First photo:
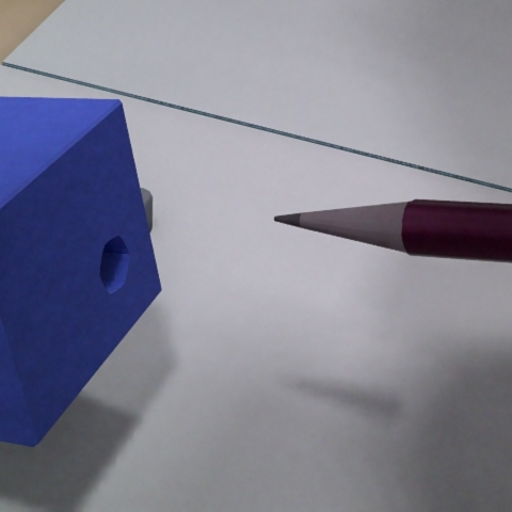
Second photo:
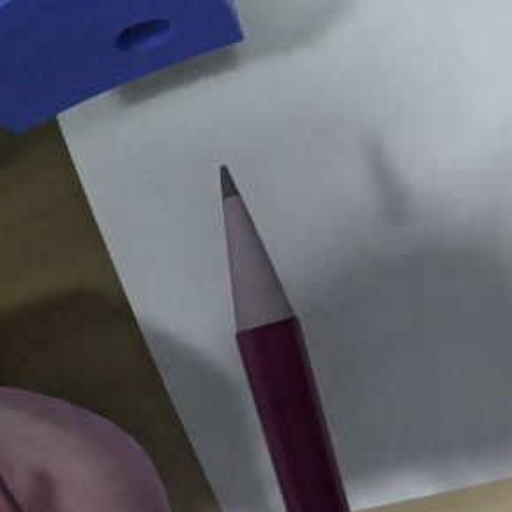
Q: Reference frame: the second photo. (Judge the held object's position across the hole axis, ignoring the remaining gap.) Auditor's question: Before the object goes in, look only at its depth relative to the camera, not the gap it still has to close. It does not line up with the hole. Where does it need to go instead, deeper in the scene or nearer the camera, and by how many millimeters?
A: Deeper in the scene, 8 mm
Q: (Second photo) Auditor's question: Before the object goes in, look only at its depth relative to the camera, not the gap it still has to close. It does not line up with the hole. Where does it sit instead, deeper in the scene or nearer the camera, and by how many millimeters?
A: Nearer the camera, 8 mm
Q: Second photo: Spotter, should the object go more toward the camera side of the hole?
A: No
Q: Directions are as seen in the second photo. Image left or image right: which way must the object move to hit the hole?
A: Image left
